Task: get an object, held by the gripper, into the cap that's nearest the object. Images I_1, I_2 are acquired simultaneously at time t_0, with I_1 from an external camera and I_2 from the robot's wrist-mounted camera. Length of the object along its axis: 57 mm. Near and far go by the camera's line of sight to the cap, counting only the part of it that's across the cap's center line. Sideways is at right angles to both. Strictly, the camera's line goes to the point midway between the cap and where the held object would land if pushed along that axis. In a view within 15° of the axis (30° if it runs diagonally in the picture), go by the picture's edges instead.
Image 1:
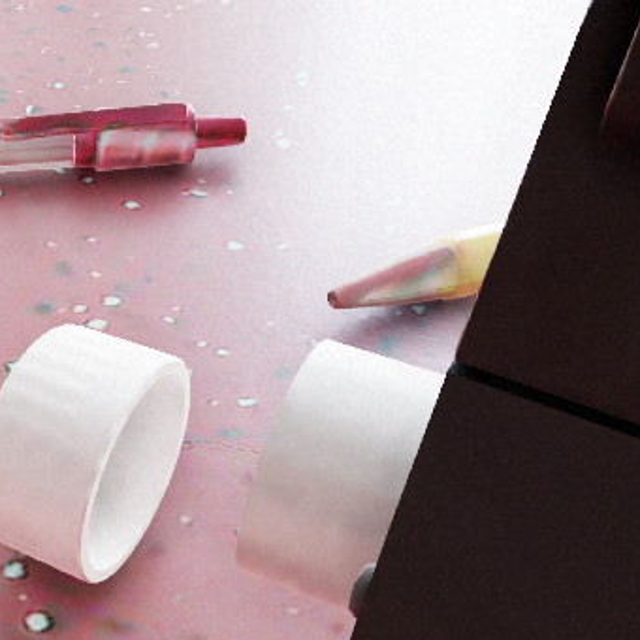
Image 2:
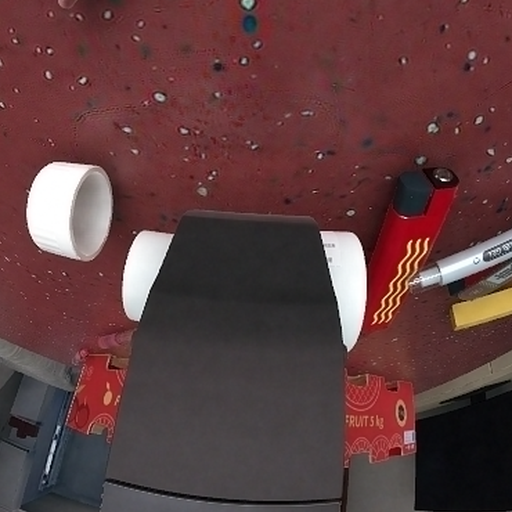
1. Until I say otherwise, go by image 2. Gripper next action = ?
Shift the object 15.8 mm up in the image and 4.0 mm farther from the camera. Then guide it straight in.

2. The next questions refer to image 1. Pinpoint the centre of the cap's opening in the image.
(138, 473)

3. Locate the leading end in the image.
(285, 457)

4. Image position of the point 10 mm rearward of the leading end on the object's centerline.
(376, 489)

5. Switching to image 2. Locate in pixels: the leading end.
(140, 275)

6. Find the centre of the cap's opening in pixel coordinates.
(93, 214)

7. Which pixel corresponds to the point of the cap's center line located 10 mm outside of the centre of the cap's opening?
(122, 218)

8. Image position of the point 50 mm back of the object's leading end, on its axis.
(323, 292)

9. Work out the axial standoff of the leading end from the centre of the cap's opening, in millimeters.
19.1 mm

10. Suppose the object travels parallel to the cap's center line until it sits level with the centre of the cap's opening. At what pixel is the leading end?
(80, 263)

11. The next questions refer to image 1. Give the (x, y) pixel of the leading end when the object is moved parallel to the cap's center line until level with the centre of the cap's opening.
(127, 398)
